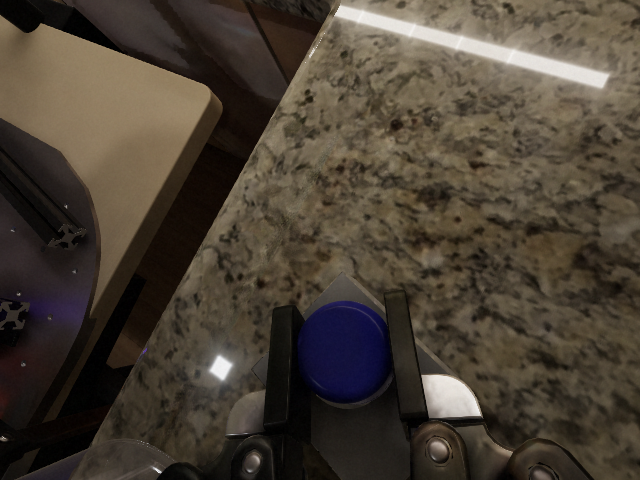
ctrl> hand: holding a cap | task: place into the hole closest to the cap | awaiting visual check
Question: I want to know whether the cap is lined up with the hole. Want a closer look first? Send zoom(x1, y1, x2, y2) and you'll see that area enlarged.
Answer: zoom(230, 250, 430, 450)
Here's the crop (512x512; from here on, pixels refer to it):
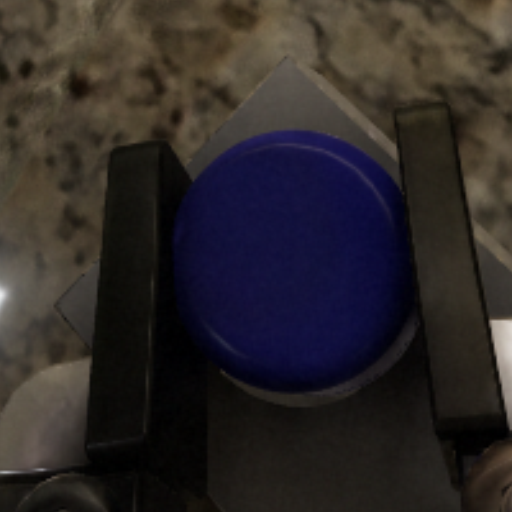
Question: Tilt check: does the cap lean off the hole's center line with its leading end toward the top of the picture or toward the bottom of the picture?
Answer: Down
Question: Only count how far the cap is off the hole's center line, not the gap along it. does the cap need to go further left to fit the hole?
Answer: yes
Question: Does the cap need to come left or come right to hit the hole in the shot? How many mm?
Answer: Left, 4 mm
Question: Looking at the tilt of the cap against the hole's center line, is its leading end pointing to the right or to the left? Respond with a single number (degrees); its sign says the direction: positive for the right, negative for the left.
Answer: 0
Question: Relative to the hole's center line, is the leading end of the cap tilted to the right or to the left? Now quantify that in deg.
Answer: 0 deg
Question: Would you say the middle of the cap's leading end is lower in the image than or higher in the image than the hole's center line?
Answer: Higher
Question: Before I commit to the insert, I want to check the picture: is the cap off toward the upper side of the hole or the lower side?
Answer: It's off toward the upper side in the picture.
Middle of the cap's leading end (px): (314, 276)
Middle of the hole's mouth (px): (293, 285)
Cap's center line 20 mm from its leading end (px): (288, 251)
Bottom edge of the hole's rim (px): (294, 406)
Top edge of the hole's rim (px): (291, 169)
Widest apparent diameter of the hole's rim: 239 px
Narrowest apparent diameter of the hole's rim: 220 px
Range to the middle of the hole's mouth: 13.7 cm
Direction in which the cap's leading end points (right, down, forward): [0.24, 0.44, 0.87]
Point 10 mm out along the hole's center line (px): (280, 294)
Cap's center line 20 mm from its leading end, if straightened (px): (288, 296)
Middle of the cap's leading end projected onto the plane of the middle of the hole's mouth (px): (322, 270)
